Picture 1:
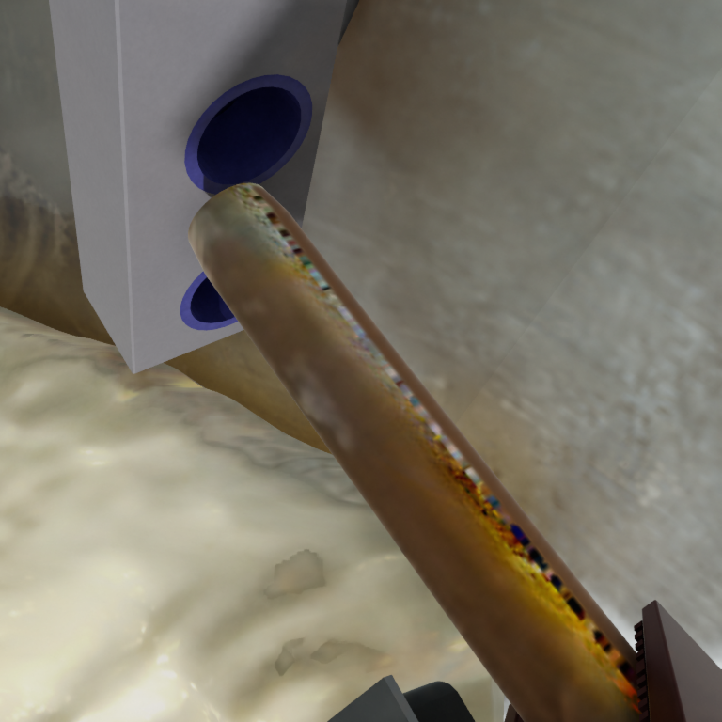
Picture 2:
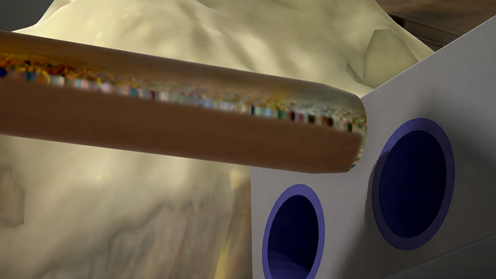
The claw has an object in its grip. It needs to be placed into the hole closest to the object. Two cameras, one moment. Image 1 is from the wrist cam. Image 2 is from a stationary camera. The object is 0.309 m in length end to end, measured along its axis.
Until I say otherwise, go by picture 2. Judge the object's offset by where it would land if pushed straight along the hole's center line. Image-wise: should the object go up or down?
Down
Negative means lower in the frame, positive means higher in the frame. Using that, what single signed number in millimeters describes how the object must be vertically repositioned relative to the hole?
-11.2 mm
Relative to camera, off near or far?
Far
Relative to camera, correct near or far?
Near
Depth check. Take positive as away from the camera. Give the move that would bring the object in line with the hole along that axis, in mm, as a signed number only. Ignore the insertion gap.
-14.2
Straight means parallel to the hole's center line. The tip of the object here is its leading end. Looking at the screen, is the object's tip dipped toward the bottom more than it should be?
No
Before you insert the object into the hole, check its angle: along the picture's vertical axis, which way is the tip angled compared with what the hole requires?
Up
